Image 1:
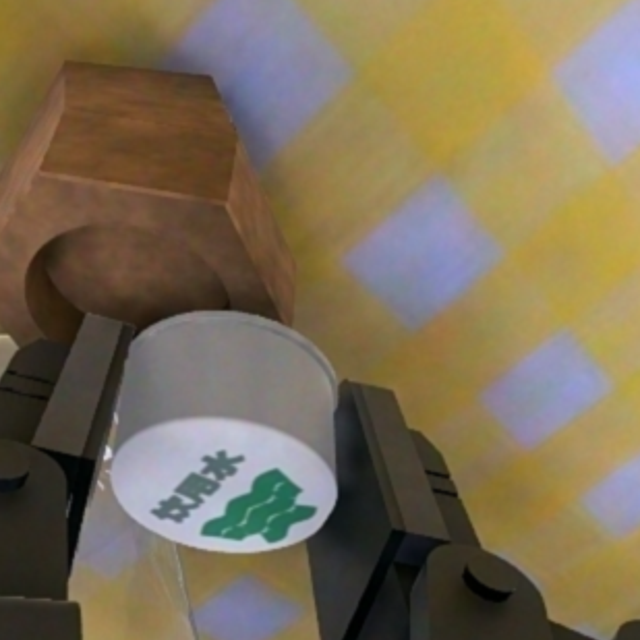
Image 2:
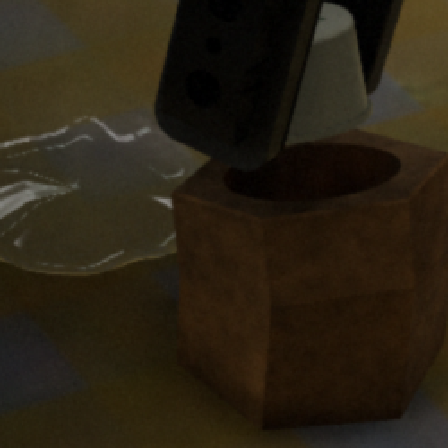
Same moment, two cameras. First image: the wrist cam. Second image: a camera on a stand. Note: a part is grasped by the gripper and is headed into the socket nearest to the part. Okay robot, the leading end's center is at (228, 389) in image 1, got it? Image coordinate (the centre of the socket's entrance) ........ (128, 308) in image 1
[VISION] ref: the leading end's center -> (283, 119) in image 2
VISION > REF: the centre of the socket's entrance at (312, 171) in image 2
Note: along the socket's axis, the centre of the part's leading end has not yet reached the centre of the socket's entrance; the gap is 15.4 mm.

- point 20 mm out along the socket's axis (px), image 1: (103, 405)
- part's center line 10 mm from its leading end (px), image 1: (220, 444)
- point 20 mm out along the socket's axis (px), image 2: (302, 66)
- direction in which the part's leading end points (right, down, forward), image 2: [0.09, 0.94, 0.33]
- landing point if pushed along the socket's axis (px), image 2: (291, 202)
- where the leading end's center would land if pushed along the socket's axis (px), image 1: (237, 315)

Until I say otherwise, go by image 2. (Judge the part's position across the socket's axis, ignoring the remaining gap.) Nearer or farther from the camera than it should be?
nearer

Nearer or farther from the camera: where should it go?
farther

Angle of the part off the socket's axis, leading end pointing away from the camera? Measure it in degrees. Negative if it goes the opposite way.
-0.5

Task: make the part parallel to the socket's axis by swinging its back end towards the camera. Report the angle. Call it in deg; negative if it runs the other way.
0.5

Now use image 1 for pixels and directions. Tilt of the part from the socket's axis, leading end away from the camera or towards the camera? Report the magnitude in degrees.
1.1 degrees towards

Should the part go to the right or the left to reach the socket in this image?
The left

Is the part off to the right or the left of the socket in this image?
The right
